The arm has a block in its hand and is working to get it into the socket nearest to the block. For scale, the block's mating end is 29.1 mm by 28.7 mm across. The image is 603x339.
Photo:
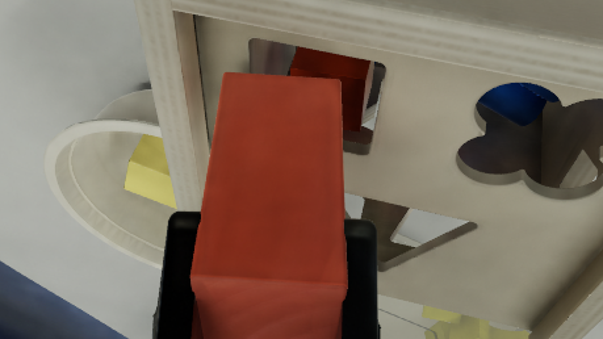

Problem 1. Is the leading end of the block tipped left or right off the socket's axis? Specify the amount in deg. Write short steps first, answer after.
Leading end at x=280, y=118
50 mm back along its center line: x=269, y=279
If it were straight, that would be at x=221, y=284
The difference has a component of 43.8 px right
At about 4.74 px/mm, that's 43.8 / 4.74 = 9.2 mm
Its rear end leans asin(9.2 / 50) = 11° that way, so its leading end points left
Final answer: Left, 11°
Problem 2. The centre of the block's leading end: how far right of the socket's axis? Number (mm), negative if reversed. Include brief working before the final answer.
Leading end at x=280, y=118, socket at x=312, y=101
Gap along the axis ≈ 8.4 mm
Pushed straight in, it lands at x=288, y=96
Its miss has a component of 24.6 px left
Scale that way ≈ 3.76 px/mm
Offset = 24.6 / 3.76 = 6.5 mm
Final answer: -6.5
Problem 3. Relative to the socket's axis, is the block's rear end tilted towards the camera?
Yes
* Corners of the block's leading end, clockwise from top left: x=223, y=69, x=341, y=76, x=330, y=161, x=227, y=155
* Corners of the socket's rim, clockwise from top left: x=248, y=36, x=387, y=63, x=368, y=156, x=251, y=132
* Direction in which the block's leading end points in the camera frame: [0.03, -0.76, 0.64]
